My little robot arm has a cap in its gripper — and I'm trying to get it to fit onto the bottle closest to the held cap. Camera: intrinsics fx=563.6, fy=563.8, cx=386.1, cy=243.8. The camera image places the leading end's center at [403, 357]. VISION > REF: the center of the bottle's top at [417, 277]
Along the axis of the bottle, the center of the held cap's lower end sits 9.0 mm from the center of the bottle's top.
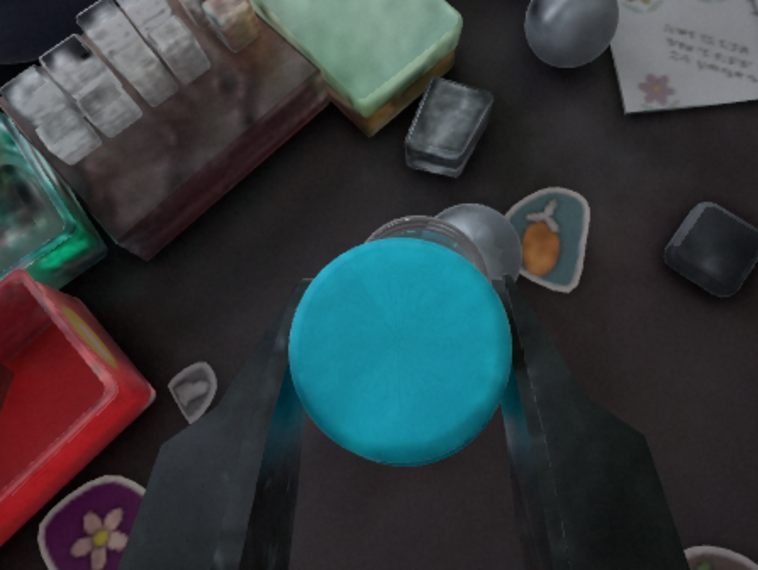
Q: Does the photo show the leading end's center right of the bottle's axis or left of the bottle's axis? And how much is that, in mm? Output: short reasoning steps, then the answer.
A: Leading end at [403, 357], bottle at [417, 277]
Gap along the axis ≈ 9.0 mm
Pushed straight on, it lands at [405, 363]
Its miss has a component of 13.1 px left
Scale that way ≈ 5.61 px/mm
Offset = 13.1 / 5.61 = 2.3 mm
Answer: left, 2.3 mm
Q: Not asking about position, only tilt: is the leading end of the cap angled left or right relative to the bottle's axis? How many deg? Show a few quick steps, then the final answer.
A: Leading end at [403, 357]
10 mm back along its center line: [400, 348]
If it were straight, that would be at [400, 349]
The difference has a component of 0.2 px right
At about 7.02 px/mm, that's 0.2 / 7.02 = 0.0 mm
Its top leans asin(0.0 / 10) = 0° that way
Answer: 0°
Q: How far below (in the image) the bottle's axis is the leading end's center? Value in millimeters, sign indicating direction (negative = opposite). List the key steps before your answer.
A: Leading end at [403, 357], bottle at [417, 277]
Gap along the axis ≈ 9.0 mm
Pushed straight on, it lands at [405, 363]
Its miss has a component of 85.7 px down in the image
Scale that way ≈ 5.57 px/mm
Offset = 85.7 / 5.57 = 15.4 mm
Answer: +15.4
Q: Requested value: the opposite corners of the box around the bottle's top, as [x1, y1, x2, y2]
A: [352, 215, 484, 344]
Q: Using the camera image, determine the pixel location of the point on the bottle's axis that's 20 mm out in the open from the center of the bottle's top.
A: [415, 244]
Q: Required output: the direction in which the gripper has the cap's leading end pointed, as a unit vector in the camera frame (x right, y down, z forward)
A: [0.07, 0.31, 0.95]
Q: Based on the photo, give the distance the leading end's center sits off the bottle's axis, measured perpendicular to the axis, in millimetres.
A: 15.6 mm
